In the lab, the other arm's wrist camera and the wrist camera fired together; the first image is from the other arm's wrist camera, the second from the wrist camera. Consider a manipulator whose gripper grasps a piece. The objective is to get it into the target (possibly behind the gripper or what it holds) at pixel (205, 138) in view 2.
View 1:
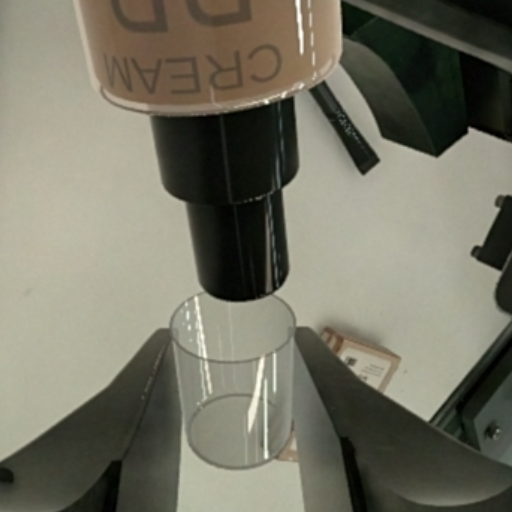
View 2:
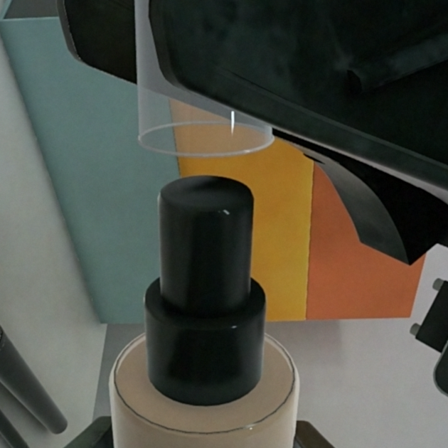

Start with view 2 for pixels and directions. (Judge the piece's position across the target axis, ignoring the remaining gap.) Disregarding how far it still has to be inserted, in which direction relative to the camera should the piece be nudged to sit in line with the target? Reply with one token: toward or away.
away
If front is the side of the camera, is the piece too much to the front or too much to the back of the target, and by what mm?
Too much to the front, 2.9 mm.
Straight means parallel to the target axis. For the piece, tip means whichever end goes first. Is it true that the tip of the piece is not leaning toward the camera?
No
